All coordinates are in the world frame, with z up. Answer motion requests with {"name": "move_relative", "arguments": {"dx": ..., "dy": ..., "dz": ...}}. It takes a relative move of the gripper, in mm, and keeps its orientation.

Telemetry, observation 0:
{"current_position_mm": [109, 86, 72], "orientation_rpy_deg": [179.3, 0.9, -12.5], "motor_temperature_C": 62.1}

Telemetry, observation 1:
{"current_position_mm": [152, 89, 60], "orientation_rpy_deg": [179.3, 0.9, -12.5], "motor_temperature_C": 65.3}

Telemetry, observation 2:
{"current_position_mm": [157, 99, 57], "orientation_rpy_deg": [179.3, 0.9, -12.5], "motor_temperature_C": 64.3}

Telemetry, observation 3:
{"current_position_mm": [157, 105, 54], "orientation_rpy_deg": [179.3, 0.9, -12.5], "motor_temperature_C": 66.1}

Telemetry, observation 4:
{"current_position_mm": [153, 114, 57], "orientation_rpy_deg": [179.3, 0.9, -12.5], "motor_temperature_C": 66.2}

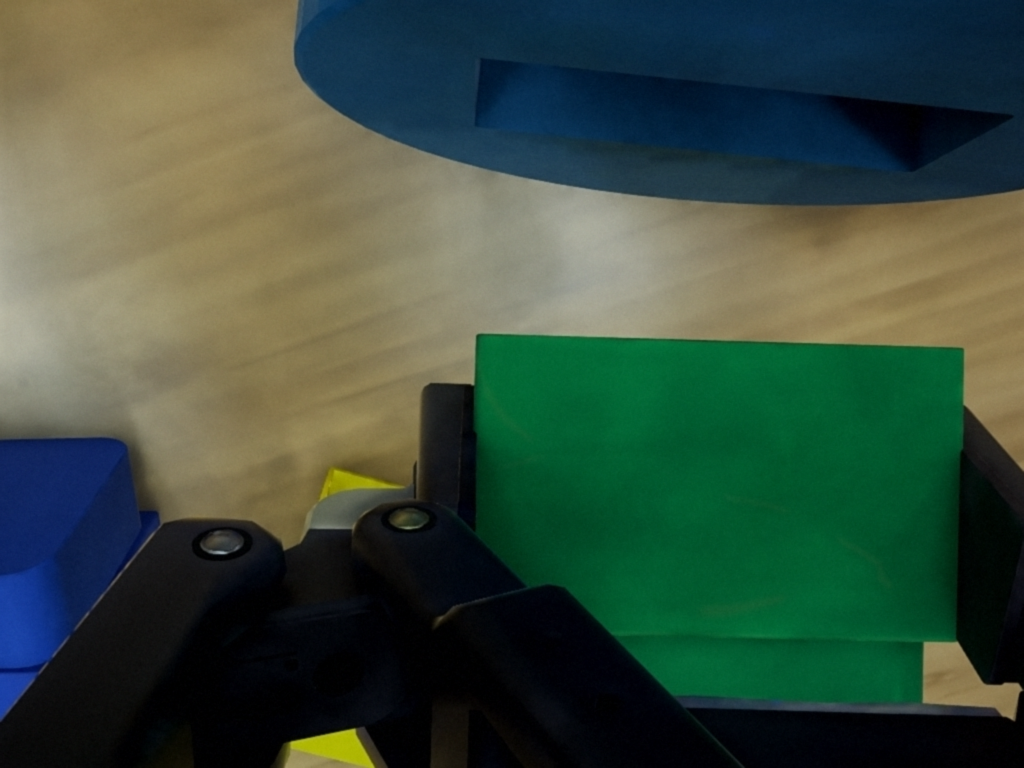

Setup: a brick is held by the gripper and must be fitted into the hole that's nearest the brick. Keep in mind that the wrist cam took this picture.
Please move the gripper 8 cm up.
{"name": "move_relative", "arguments": {"dx": 0, "dy": 0, "dz": 80}}
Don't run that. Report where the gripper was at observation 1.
[152, 89, 60]
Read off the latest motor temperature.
66.2 C
